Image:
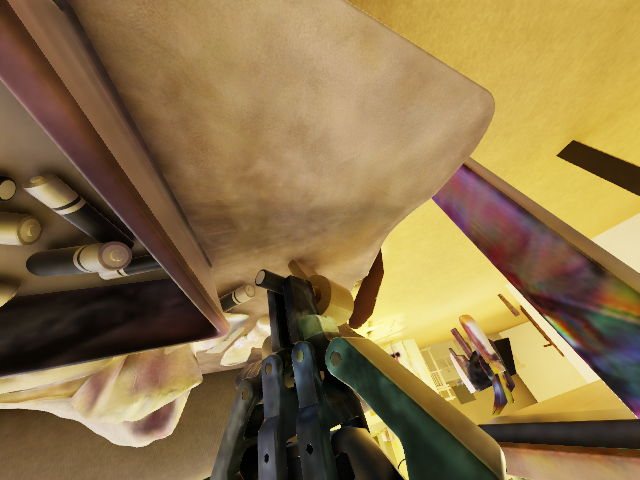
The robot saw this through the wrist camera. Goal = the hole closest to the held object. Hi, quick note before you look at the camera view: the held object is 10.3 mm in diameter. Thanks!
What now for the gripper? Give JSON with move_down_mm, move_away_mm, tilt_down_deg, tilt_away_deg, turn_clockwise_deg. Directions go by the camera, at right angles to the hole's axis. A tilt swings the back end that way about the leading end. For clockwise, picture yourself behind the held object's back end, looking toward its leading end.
{"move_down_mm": -0.3, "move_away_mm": -0.2, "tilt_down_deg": -1, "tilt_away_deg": -3, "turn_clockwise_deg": 0}
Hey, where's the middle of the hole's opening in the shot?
[312, 296]
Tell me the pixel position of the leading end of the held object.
[311, 295]
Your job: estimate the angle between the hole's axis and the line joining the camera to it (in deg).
40 deg
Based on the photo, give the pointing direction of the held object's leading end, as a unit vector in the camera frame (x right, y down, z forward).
[0.63, 0.42, 0.66]
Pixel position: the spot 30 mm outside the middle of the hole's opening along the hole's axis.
[283, 284]
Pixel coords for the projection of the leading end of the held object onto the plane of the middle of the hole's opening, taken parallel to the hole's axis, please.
[312, 296]
